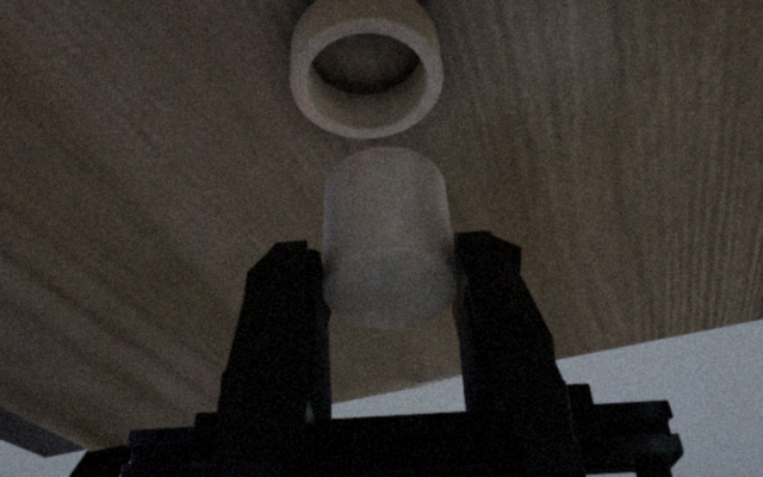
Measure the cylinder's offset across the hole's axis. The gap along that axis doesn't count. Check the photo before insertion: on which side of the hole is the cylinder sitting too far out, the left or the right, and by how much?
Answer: The right, 2.9 mm

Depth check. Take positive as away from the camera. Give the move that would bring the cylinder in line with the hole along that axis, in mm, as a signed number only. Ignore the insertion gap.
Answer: -3.2

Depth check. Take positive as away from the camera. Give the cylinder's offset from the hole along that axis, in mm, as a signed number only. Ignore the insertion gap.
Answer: +3.2

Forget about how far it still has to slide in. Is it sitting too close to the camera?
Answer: No

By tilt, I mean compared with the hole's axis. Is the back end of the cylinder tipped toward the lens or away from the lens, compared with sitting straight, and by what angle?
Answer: Toward the lens, 4°
